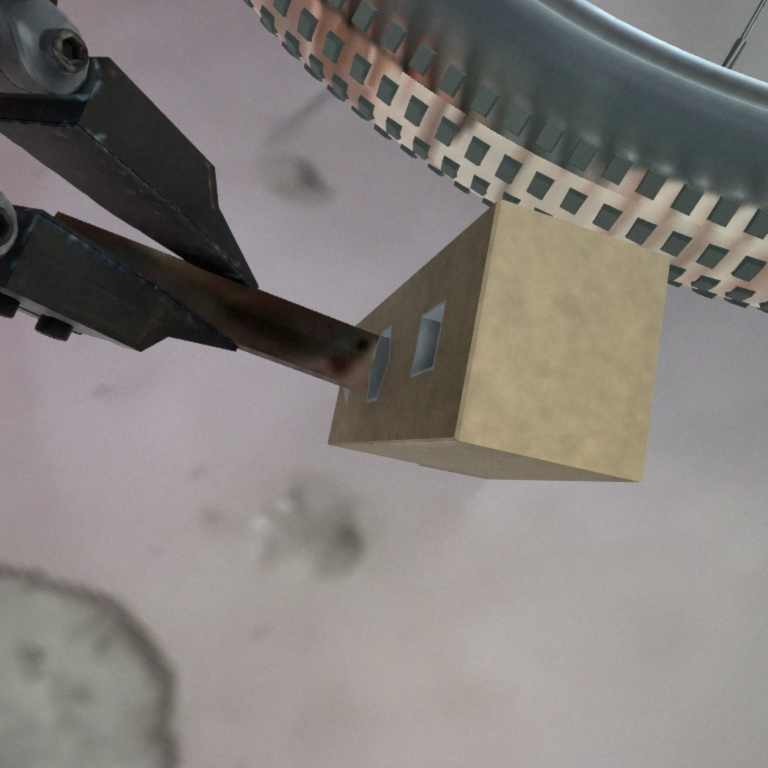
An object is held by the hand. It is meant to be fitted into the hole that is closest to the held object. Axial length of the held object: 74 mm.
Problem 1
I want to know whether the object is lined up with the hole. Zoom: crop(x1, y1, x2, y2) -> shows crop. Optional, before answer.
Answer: crop(160, 160, 450, 450)
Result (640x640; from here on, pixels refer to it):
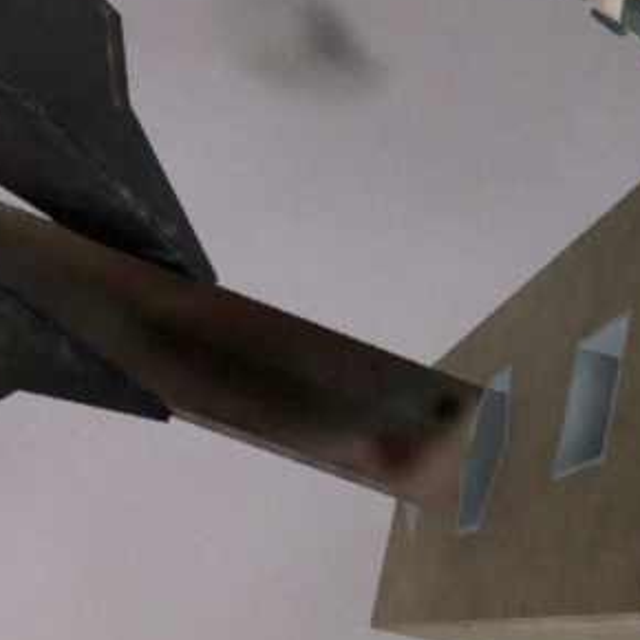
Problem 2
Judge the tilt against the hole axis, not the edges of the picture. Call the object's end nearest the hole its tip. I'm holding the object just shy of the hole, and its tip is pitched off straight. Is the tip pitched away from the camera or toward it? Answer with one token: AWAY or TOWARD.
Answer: TOWARD
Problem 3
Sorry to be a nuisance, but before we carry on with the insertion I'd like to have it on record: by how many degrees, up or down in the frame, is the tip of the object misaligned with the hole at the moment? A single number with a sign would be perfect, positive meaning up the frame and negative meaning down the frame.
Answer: -4.5°
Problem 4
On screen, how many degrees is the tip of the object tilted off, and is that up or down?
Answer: 4.5°, down
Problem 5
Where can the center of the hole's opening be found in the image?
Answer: (483,452)
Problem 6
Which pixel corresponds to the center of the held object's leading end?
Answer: (459,451)
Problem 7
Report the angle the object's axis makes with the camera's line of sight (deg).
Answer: 80.8 degrees
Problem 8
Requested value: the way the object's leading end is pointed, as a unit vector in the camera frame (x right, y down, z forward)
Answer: [0.93, 0.31, 0.19]
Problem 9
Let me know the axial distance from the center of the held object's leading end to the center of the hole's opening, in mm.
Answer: 2.6 mm
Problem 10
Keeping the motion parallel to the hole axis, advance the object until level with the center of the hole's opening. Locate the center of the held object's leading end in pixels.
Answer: (482,457)
